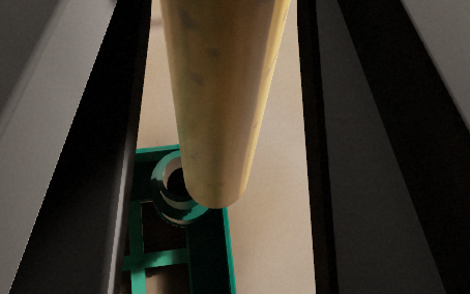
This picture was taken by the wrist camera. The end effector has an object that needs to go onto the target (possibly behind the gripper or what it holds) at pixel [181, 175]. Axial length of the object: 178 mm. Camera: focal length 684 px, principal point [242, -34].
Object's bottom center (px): [216, 175]
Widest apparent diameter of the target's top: 52 px
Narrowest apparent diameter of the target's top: 49 px
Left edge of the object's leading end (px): [183, 175]
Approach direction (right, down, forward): [-0.05, 0.41, 0.91]
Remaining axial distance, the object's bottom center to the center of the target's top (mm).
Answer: Can't tell exactly when looking along the axis: probably 0 to 16 mm. A side view would settle it.
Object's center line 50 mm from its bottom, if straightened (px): [218, 148]
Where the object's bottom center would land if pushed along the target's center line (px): [215, 177]
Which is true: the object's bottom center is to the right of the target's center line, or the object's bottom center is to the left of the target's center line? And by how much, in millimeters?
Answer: Right, 10.7 mm
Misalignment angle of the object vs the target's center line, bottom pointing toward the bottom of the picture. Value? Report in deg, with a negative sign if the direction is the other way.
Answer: 5.1
